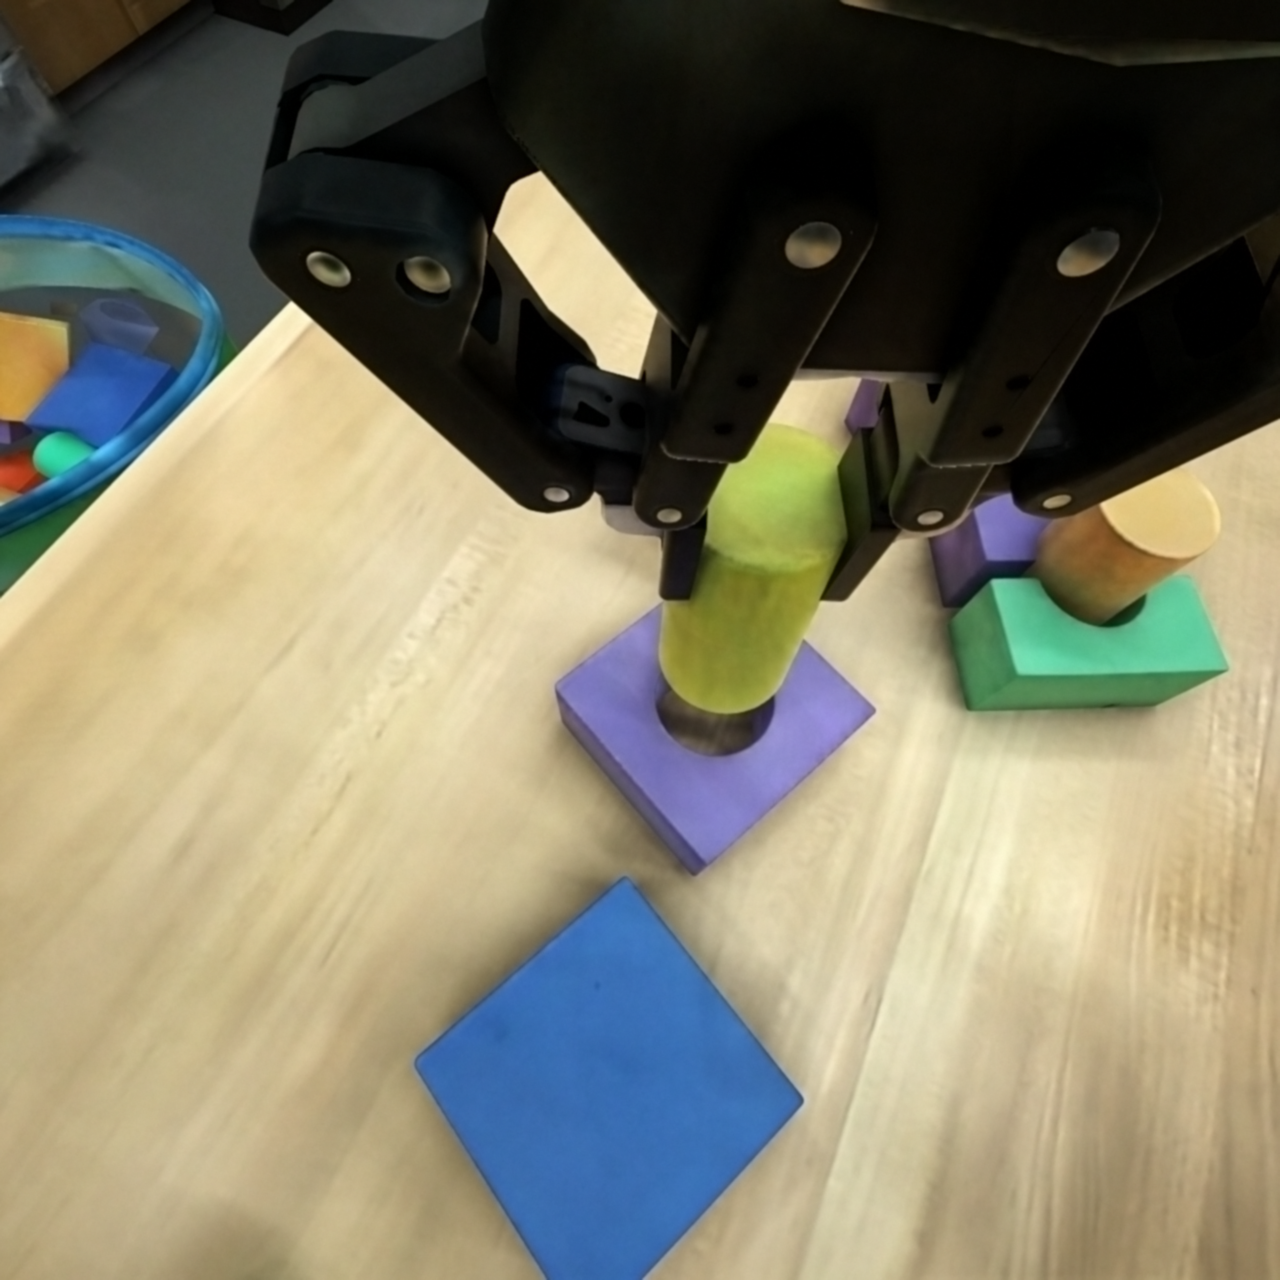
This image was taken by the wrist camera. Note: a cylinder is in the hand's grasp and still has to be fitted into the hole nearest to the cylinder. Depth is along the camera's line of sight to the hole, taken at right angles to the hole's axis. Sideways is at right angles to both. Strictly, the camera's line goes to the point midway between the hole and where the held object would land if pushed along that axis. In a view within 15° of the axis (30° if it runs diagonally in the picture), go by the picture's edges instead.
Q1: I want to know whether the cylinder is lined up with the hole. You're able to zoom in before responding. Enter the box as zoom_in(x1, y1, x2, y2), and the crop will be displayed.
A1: zoom_in(540, 400, 970, 830)
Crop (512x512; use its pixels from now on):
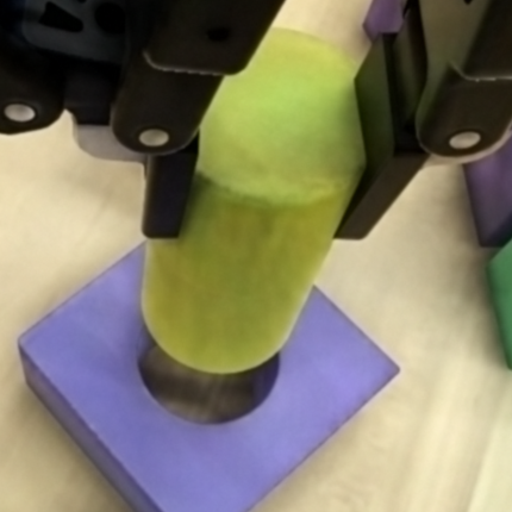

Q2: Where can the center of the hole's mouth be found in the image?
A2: [208, 354]

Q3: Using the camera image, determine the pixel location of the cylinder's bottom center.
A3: [217, 302]

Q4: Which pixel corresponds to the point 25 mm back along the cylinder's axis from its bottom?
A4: [231, 253]

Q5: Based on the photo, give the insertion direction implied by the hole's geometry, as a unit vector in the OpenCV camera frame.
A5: [-0.03, 0.41, 0.91]

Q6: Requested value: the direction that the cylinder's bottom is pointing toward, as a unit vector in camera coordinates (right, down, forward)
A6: [-0.02, 0.46, 0.89]

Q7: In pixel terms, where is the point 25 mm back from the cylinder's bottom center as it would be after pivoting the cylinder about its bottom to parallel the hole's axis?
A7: [233, 258]

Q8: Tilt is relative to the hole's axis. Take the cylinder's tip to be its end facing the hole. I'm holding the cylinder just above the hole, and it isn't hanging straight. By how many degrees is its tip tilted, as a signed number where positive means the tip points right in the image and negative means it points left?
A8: 2°

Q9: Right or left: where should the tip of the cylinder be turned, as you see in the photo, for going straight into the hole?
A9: left

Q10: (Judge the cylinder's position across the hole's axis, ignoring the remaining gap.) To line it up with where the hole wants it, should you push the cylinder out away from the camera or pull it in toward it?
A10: Pull in

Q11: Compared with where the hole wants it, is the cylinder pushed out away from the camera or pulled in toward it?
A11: Pushed out

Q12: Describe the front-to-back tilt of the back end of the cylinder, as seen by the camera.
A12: Leaning away from the camera

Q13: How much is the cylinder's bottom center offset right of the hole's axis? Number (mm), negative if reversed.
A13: -2.1

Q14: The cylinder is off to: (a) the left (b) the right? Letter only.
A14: a
